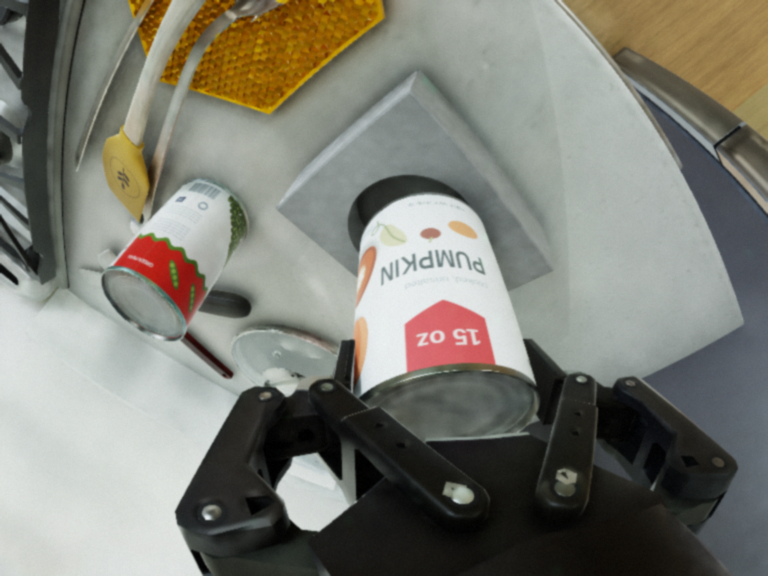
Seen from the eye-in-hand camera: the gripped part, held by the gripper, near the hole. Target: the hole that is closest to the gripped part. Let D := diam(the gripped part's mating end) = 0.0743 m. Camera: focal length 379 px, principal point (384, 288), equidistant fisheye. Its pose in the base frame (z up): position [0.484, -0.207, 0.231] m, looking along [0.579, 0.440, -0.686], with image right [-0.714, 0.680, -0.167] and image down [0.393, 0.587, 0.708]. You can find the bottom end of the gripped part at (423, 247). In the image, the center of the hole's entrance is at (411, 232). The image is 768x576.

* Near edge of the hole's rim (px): (419, 175)
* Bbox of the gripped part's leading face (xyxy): [360, 191, 485, 293]
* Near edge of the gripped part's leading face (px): (432, 190)
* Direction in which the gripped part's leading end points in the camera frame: [-0.01, -0.68, 0.74]
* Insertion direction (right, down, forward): [0.17, -0.71, 0.69]
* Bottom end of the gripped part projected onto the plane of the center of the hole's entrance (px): (425, 235)
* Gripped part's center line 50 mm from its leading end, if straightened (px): (413, 311)
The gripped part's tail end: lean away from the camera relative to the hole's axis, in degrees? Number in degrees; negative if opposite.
-4
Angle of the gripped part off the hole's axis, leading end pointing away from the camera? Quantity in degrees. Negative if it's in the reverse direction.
4
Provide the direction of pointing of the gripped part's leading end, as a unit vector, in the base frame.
[0.17, -0.08, -0.98]
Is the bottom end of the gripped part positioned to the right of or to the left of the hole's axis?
Right
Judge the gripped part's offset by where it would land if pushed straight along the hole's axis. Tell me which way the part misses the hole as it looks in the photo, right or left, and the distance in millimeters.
Right, 9 millimeters
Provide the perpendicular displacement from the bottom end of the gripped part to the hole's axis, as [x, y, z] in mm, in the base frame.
[5.0, -7.0, 0.0]
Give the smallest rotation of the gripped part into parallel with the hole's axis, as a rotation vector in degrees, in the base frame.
[4, 10, 0]
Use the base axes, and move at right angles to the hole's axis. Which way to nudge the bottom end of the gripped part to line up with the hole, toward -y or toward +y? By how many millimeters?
-y, 7 mm
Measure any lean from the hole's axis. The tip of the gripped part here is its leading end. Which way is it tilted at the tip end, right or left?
left
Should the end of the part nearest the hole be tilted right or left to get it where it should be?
right
